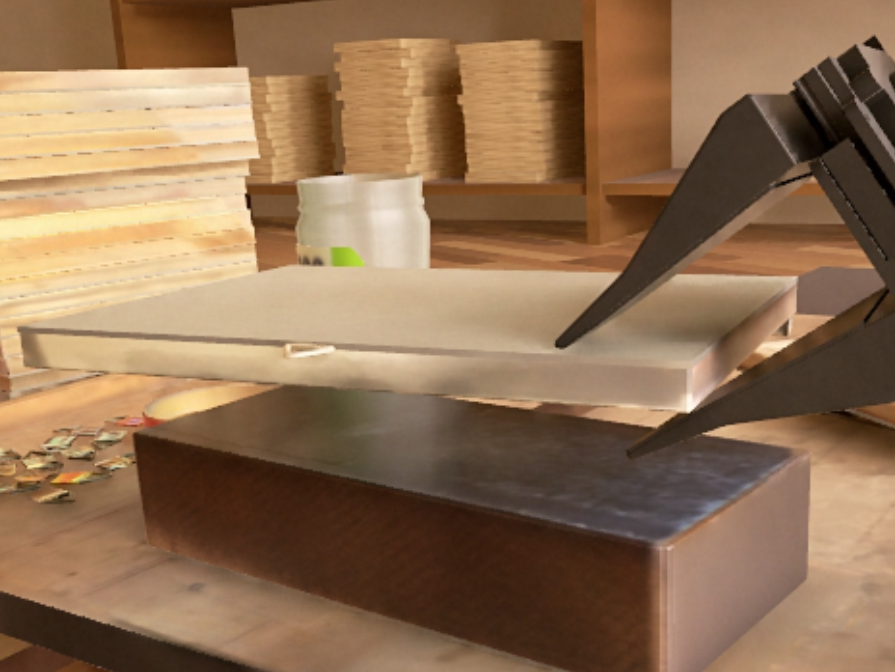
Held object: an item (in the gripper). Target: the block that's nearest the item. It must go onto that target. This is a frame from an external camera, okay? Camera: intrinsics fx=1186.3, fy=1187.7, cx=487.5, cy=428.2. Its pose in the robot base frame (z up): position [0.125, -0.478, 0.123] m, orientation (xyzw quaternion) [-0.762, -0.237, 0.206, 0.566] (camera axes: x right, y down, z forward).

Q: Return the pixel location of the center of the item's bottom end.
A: (436, 338)
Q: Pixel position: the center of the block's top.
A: (444, 440)
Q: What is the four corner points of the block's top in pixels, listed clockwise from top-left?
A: (122, 433), (311, 376), (815, 449), (669, 548)
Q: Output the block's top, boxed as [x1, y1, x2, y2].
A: [122, 376, 815, 548]
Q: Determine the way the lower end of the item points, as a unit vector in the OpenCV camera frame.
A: [0.03, 0.97, 0.25]
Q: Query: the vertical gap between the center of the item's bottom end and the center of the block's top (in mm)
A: 37.4
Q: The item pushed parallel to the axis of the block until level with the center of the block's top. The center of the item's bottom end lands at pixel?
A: (442, 441)
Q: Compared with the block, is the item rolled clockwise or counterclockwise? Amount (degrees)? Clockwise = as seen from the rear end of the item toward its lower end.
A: 13 degrees counterclockwise
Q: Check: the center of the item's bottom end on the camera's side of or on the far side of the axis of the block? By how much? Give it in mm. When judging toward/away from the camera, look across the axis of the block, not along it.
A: Can't tell exactly from this view: somewhere between 5.0 mm to the camera's side and 5.0 mm to the far side. I'd look again from closer, or from another side.
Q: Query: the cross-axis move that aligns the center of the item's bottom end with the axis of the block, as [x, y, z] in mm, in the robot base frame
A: [0.4, 1.0, 0.0]
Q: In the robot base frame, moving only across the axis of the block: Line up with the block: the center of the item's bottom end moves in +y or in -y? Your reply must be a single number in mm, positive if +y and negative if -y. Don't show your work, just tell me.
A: 1.0
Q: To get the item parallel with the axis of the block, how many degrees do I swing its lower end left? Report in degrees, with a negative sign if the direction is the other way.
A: -1
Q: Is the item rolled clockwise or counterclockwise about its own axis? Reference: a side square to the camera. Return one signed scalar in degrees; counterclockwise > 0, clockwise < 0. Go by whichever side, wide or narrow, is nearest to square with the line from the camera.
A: -26
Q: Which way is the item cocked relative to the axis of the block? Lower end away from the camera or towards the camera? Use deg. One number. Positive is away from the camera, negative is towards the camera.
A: -1
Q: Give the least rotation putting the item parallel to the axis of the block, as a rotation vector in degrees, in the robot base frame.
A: [2, 0, 0]
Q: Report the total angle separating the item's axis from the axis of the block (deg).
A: 2
